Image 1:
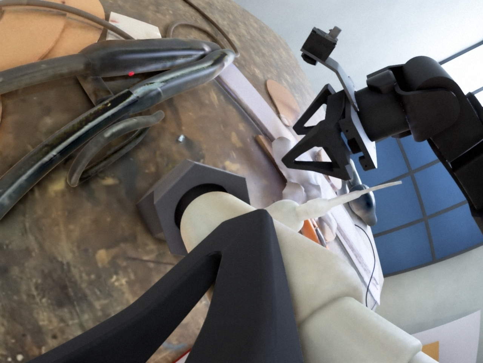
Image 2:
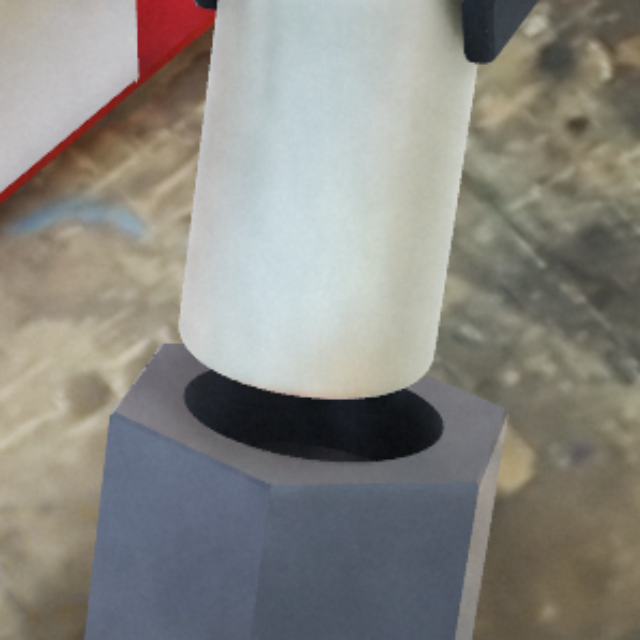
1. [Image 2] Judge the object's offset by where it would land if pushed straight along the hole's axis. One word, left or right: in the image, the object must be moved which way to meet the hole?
right
